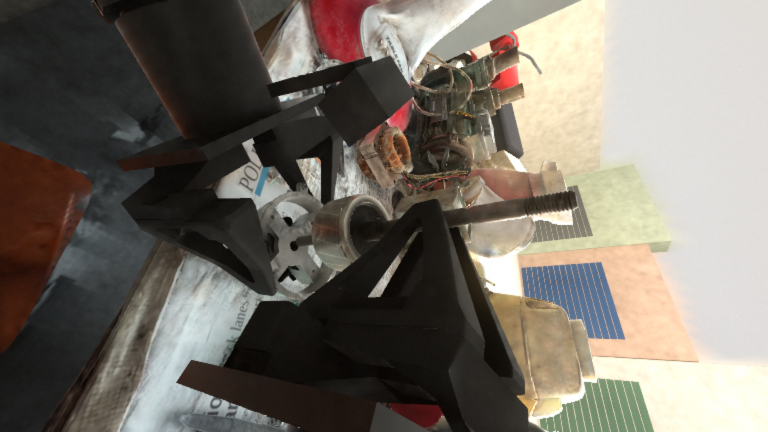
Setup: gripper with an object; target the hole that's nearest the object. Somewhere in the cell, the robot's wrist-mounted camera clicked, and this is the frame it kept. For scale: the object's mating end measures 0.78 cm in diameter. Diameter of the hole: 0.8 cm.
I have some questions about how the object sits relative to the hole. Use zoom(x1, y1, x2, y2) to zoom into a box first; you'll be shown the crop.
zoom(250, 170, 350, 270)
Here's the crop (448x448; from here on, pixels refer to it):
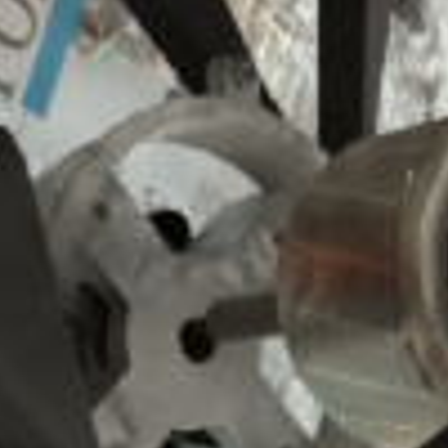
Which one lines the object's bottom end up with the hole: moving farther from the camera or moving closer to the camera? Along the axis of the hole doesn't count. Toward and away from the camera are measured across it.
farther
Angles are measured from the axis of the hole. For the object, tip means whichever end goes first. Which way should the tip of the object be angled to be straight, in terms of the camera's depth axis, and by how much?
Toward the camera, 8°
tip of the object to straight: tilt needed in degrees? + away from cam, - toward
-8°
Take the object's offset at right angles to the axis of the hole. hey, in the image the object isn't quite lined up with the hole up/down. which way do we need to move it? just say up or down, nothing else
down
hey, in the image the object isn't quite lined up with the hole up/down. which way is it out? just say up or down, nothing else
up
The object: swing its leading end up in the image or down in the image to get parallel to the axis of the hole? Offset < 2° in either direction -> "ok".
ok
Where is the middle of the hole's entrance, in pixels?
(198, 339)
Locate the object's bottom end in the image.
(225, 320)
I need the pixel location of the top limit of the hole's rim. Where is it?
(195, 316)
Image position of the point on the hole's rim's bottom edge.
(202, 363)
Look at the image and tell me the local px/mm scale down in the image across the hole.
5.9
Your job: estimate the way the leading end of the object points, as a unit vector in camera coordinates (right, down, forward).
[-0.78, 0.15, 0.60]
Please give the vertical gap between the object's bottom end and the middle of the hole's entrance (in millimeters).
11.6
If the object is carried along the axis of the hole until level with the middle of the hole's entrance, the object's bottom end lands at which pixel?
(176, 328)
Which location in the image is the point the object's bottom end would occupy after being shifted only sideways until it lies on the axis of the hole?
(248, 331)
